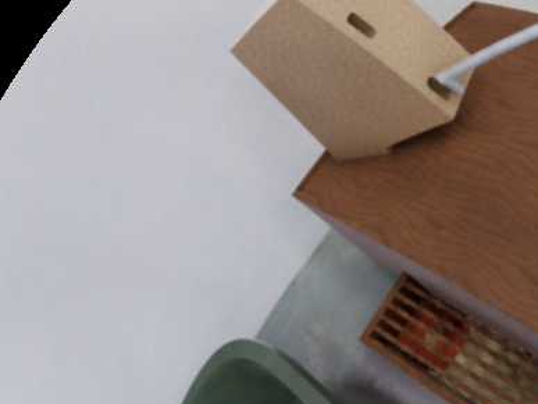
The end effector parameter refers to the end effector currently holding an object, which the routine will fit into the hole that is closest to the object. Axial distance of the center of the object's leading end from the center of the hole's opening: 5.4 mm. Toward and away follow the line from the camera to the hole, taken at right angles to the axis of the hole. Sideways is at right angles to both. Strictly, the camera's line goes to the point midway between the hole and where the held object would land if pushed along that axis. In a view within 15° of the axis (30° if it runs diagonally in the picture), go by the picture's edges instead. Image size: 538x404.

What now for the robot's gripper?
Tilt the object's tail end 6° toward the bottom of the picture and 12° to the near side, pivoting on its leading end. Turn it 5° counterclockwise, as seen from its tail end. Then slide it straight in.
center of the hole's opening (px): (439, 88)
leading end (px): (446, 85)
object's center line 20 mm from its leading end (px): (481, 67)
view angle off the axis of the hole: 50°
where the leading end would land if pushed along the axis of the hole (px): (438, 88)
